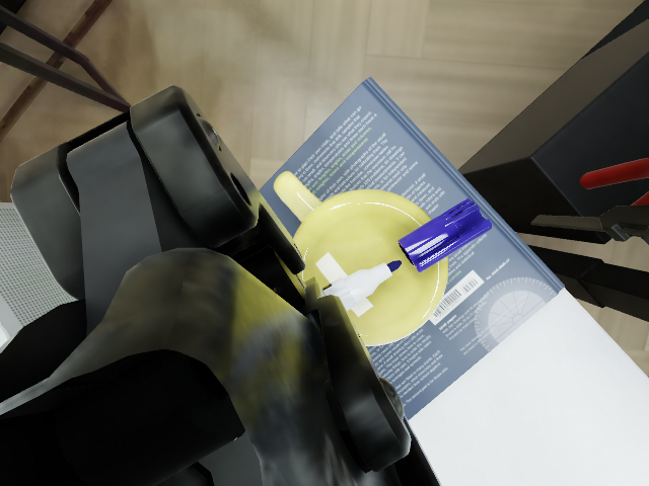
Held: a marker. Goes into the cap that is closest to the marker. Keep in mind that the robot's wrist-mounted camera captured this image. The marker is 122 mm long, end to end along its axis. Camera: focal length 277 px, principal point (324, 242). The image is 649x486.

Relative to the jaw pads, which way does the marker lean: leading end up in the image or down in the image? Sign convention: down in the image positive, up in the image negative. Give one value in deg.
0

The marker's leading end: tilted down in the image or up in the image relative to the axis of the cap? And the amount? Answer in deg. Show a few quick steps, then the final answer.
Leading end at (401, 261)
30 mm back along its center line: (346, 292)
If it were straight, that would be at (348, 293)
The difference has a component of 2.1 px up in the image
At about 2.13 px/mm, that's 2.1 / 2.13 = 1.0 mm
Its rear end leans asin(1.0 / 30) = 2° that way, so its leading end points down in the image
So: 2 degrees down
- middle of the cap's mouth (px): (405, 253)
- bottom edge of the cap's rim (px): (413, 265)
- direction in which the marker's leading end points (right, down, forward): [0.87, -0.49, 0.02]
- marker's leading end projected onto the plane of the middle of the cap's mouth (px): (409, 257)
